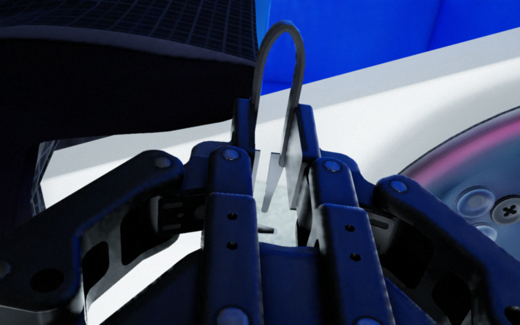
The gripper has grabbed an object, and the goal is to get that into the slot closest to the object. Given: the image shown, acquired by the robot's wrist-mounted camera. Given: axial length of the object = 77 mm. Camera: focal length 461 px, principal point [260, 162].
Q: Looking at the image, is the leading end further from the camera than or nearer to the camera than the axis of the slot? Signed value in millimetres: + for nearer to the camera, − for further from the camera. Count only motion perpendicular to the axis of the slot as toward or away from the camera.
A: 1.7

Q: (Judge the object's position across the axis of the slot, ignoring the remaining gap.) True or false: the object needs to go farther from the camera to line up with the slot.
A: True

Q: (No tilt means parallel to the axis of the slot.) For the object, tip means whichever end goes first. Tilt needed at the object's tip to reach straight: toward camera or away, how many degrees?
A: Away, 3°

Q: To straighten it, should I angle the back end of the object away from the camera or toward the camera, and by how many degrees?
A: Toward the camera, 3 degrees

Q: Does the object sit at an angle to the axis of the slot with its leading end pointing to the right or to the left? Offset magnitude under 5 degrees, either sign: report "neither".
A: Right
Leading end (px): [256, 210]
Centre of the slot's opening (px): [254, 227]
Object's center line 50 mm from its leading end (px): [274, 97]
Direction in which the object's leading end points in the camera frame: [-0.14, 0.87, 0.48]
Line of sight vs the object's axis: 55 degrees
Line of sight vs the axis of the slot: 50 degrees
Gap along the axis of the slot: 10.3 mm
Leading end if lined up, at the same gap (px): [260, 209]
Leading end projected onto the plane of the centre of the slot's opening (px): [250, 229]
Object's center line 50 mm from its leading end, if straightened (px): [290, 105]
